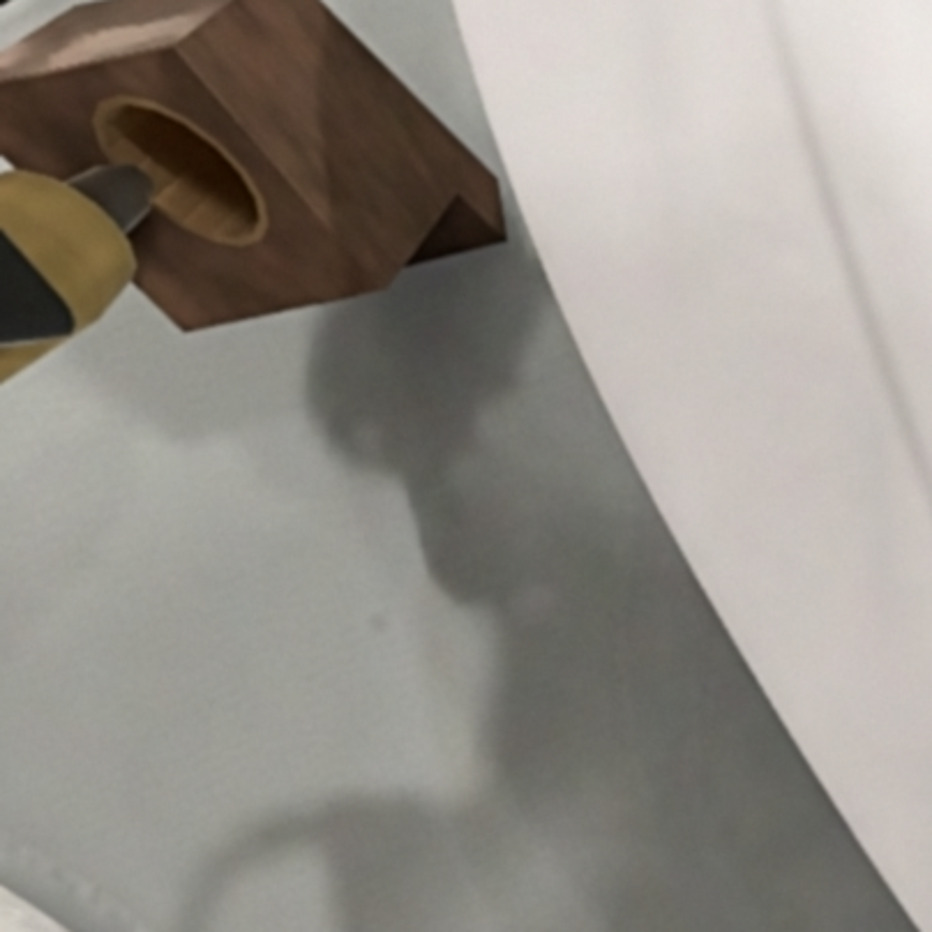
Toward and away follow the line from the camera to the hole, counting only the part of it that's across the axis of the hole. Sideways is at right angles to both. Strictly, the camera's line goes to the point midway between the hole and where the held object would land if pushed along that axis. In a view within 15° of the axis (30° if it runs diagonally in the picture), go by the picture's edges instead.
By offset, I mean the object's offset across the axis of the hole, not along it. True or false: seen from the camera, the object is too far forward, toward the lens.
False
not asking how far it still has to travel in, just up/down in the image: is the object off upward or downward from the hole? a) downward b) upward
b
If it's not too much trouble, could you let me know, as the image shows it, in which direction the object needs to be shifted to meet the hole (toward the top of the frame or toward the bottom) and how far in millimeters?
Toward the bottom of the frame, 2.4 mm
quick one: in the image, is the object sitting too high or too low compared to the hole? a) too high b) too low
a
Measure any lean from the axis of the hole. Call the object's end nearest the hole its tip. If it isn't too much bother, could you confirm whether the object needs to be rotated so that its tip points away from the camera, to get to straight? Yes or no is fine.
Yes
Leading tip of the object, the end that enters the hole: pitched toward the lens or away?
Toward the lens
